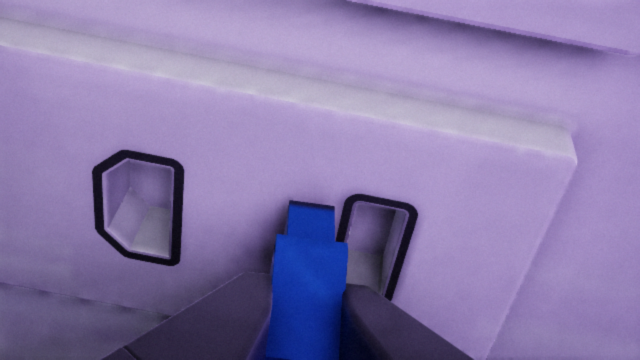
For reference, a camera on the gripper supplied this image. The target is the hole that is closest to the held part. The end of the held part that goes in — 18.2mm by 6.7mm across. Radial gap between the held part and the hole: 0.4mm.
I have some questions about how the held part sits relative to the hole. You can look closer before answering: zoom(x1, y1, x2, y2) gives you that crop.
zoom(150, 20, 490, 360)
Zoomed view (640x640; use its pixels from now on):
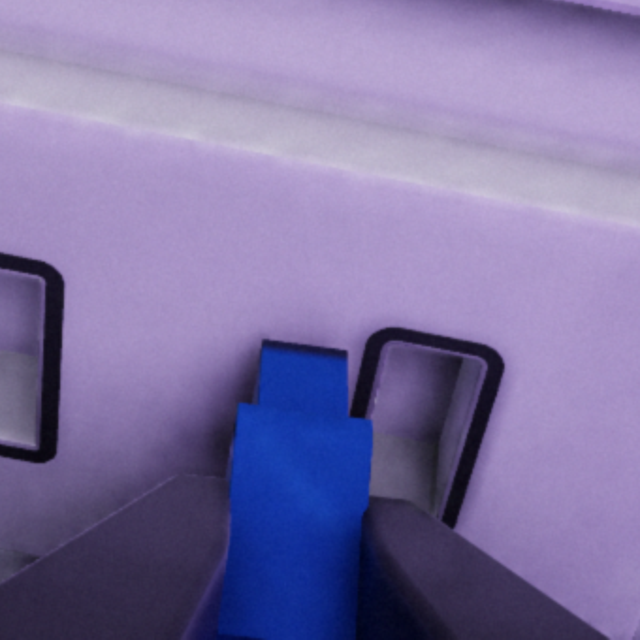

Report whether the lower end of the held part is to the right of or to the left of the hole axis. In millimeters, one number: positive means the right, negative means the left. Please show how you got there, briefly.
Leading end at (288, 431), hole at (412, 440)
Gap along the axis ≈ 2.9 mm
Pushed straight in, it lands at (292, 407)
Its miss has a component of 123.0 px to the left
Scale that way ≈ 12.02 px/mm
Offset = 123.0 / 12.02 = 10.2 mm
So: -10.2

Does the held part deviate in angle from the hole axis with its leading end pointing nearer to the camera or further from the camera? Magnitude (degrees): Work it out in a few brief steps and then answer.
If it were straight, the held part would be seen about 44° from end-on
It's seen about 42° from end-on
Its back end leans 44 - 42 = 2° nearer to the camera, so its leading end points further from the camera
So: Further, 2°

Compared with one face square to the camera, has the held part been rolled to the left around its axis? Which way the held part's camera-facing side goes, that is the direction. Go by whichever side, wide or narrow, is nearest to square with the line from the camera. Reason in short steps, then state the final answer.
Across its leading end, its midline runs from (247, 426) to (328, 436)
Square to the camera, that would run from (246, 429) to (329, 433)
So it's rolled about 6° to the right
So: No

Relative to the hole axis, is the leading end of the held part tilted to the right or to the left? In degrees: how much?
Left, 6°

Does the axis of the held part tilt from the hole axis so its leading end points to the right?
No

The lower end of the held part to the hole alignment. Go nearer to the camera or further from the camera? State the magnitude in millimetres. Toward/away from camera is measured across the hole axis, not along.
Further, 1.7 mm

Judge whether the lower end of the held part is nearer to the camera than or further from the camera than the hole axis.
Nearer

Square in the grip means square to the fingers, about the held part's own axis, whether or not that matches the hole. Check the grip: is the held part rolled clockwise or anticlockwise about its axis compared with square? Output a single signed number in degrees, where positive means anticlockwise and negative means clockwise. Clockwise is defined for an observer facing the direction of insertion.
-1
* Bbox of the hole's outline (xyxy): [348, 343, 483, 527]
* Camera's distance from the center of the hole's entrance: 11.6 cm
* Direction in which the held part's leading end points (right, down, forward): [0.01, -0.59, 0.81]
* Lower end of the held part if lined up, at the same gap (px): (410, 465)
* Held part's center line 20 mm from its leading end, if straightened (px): (249, 626)
